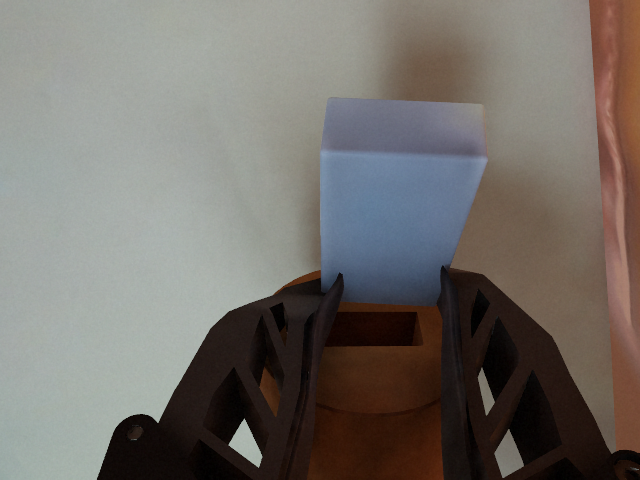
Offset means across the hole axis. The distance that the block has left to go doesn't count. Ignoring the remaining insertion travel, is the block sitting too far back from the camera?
Yes.
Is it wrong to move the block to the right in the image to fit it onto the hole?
Yes
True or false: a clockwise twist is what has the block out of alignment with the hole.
True
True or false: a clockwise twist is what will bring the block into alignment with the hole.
False
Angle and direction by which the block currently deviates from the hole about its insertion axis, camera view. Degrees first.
6° clockwise
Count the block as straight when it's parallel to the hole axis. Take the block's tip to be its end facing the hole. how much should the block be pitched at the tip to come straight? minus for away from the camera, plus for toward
+23°
